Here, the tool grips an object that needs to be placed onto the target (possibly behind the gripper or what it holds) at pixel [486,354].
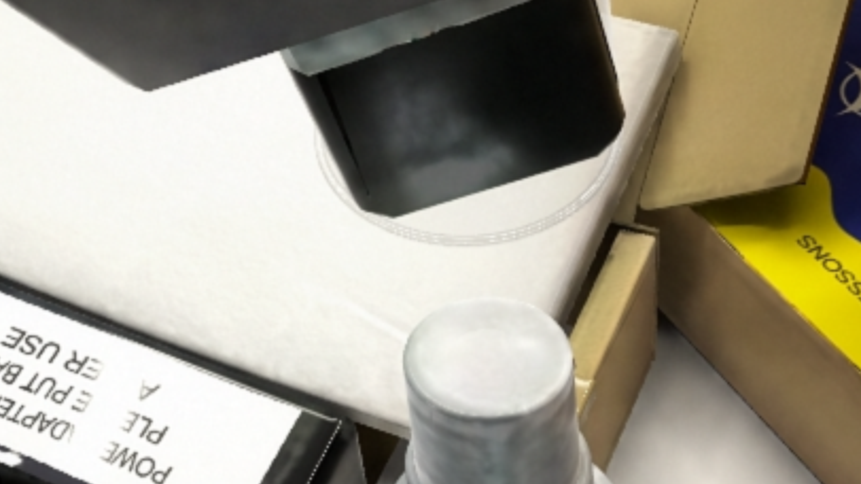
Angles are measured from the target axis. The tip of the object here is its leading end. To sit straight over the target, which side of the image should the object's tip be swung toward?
Right
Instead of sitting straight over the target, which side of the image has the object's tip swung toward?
Left
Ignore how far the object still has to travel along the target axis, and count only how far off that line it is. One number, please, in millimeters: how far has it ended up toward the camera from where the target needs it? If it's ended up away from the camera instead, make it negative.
+2 mm
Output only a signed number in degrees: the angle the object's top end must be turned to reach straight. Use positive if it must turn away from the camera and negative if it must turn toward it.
6
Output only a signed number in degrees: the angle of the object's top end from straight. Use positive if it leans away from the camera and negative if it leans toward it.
-6
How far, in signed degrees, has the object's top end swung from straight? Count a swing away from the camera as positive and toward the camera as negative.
-6°
